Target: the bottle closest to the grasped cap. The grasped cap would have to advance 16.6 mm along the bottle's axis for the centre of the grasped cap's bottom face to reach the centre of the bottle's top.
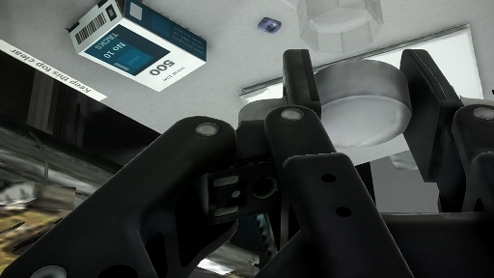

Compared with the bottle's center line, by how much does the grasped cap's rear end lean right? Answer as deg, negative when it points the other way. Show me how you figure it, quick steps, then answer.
Leading end at x=354, y=88
10 mm back along its center line: x=357, y=118
If it were straight, that would be at x=358, y=119
The difference has a component of 0.6 px left
At about 3.67 px/mm, that's 0.6 / 3.67 = 0.2 mm
Its rear end leans asin(0.2 / 10) = 1° that way, so its leading end points right
Answer: -1
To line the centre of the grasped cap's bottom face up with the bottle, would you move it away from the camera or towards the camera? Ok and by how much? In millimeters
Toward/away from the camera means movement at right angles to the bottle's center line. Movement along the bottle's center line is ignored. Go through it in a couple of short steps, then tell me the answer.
Leading end at x=354, y=88, bottle at x=341, y=30
Gap along the axis ≈ 16.6 mm
Pushed straight on, it lands at x=347, y=41
Its miss has a component of 12.0 px away from the camera
Scale that way ≈ 2.04 px/mm
Offset = 12.0 / 2.04 = 5.9 mm
Answer: 5.9 mm towards
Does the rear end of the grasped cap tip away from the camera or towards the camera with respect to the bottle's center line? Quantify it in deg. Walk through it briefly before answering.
Leading end at x=354, y=88
10 mm back along its center line: x=357, y=118
If it were straight, that would be at x=358, y=119
The difference has a component of 0.6 px towards the camera
At about 1.71 px/mm, that's 0.6 / 1.71 = 0.4 mm
Its rear end leans asin(0.4 / 10) = 2° that way, so its leading end points away from the camera
Answer: 2° towards
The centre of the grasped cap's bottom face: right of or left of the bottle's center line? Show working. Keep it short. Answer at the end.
Leading end at x=354, y=88, bottle at x=341, y=30
Gap along the axis ≈ 16.6 mm
Pushed straight on, it lands at x=347, y=41
Its miss has a component of 5.3 px right
Scale that way ≈ 3.45 px/mm
Offset = 5.3 / 3.45 = 1.5 mm
Answer: Right
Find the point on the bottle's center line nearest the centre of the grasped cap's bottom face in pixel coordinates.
x=347, y=78
